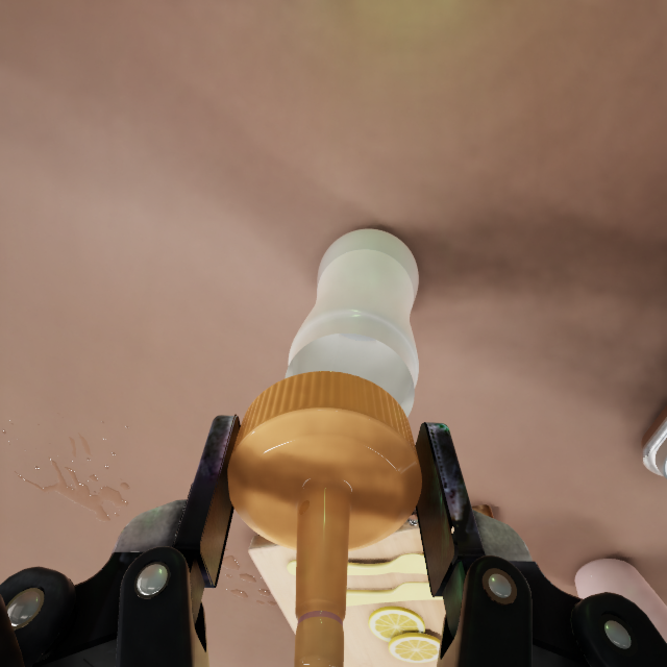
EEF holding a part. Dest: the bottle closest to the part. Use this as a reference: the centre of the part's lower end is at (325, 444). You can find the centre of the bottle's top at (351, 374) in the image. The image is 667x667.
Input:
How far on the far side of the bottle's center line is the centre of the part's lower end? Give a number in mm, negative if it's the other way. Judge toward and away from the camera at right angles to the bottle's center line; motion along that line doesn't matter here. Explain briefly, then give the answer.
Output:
Leading end at (325, 444), bottle at (351, 374)
Gap along the axis ≈ 37.7 mm
Pushed straight on, it lands at (339, 382)
Its miss has a component of 10.0 px to the far side
Scale that way ≈ 2.18 px/mm
Offset = 10.0 / 2.18 = 4.6 mm
So: 4.6

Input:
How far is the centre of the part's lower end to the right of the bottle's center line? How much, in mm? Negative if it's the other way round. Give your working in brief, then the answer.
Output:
Leading end at (325, 444), bottle at (351, 374)
Gap along the axis ≈ 37.7 mm
Pushed straight on, it lands at (339, 382)
Its miss has a component of 10.3 px left
Scale that way ≈ 2.53 px/mm
Offset = 10.3 / 2.53 = 4.1 mm
So: -4.1

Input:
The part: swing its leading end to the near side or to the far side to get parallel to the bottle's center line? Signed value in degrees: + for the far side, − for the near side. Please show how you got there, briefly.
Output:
If it were straight, the part would be seen about 41° from end-on
It's seen about 41° from end-on
Its rear end leans 41 - 41 = 0°
So: 0

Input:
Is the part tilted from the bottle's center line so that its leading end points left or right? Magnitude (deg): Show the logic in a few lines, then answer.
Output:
Leading end at (325, 444)
50 mm back along its center line: (320, 618)
If it were straight, that would be at (288, 613)
The difference has a component of 32.2 px right
At about 5.14 px/mm, that's 32.2 / 5.14 = 6.3 mm
Its rear end leans asin(6.3 / 50) = 7° that way, so its leading end points left
So: Left, 7°

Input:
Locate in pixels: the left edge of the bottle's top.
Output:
(289, 361)

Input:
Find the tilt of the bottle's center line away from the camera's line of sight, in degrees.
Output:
30°

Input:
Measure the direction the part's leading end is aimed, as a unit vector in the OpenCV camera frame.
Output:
[0.00, -0.42, 0.91]
